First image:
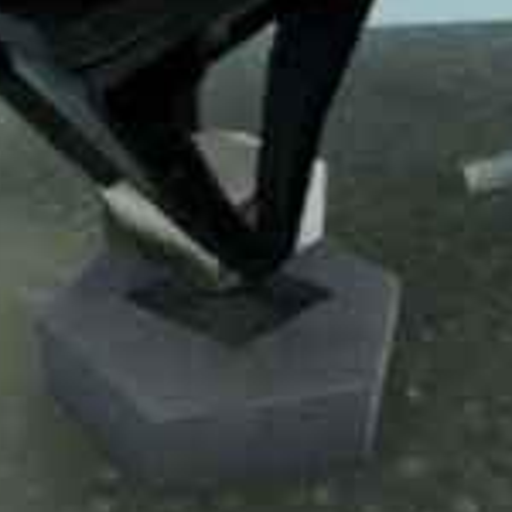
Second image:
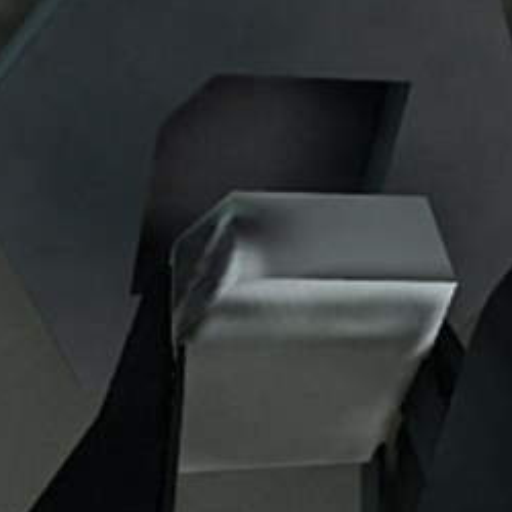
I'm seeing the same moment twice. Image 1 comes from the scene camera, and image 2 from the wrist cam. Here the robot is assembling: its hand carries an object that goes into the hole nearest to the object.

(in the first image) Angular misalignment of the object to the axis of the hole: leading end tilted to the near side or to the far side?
Far side
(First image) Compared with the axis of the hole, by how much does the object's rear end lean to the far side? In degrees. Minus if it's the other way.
-3
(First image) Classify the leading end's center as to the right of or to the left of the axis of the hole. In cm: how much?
Left, 0.35 cm
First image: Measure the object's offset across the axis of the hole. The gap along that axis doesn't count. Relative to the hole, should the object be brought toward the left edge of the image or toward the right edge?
It should be brought toward the right edge.
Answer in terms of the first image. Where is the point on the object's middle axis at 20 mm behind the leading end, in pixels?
[213, 166]
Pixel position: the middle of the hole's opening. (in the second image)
[264, 193]
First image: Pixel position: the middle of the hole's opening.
[228, 294]
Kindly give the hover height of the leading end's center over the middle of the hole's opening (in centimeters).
1.95 cm
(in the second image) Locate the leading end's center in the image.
[278, 301]
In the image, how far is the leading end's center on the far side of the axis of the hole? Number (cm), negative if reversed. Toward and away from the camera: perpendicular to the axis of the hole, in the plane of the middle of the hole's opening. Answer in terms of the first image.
-0.61
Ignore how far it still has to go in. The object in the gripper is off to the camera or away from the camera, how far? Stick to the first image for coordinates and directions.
To the camera, 6.1 mm.
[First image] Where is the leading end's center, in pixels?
[215, 240]
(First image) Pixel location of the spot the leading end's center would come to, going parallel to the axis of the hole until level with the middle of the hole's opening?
[215, 308]
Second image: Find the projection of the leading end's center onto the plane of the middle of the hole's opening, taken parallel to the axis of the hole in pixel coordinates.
[271, 233]
